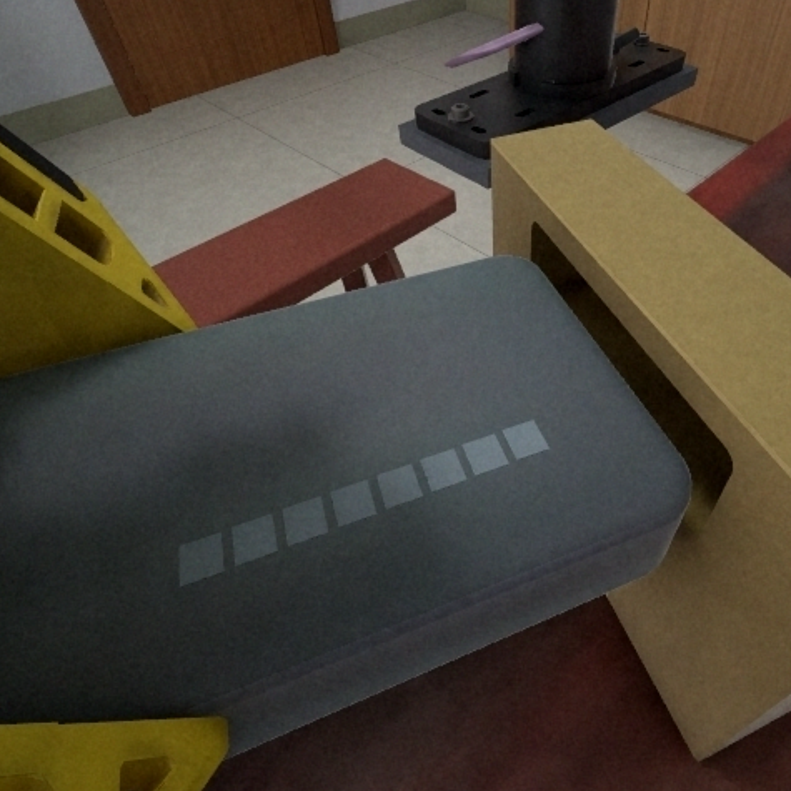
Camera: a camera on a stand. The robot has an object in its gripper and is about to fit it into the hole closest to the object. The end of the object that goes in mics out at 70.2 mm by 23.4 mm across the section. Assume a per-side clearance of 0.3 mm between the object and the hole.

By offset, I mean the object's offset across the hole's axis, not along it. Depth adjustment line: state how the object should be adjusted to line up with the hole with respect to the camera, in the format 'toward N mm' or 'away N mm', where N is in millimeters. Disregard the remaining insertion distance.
toward 3 mm
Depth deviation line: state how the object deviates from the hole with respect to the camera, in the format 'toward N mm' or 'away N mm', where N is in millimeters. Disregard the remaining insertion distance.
away 3 mm
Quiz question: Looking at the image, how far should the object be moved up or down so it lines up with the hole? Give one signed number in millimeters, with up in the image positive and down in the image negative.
+4 mm
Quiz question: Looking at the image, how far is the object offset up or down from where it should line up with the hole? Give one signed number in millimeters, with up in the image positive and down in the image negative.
-4 mm
